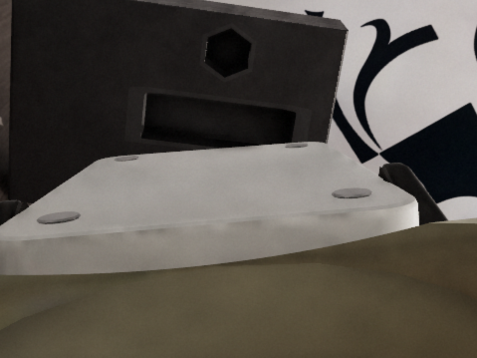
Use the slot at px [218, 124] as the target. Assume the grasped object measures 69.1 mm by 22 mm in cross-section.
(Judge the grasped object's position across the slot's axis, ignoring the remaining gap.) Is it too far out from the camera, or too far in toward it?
Too far in toward the camera, 16.9 mm.
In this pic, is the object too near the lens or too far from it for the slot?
Too near
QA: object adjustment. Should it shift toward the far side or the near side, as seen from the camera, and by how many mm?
Far side, 16.9 mm
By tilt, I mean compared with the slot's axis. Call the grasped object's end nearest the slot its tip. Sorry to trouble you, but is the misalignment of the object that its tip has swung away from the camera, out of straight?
Yes
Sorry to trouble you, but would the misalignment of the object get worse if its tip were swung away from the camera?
Yes
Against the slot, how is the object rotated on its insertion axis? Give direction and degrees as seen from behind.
Anticlockwise 11°
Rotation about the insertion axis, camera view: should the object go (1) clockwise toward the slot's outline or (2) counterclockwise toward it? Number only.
1
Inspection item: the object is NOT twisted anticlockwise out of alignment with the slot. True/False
False
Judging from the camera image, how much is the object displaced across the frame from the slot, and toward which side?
0.7 mm toward the right
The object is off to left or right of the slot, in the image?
Right
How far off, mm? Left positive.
-0.7 mm
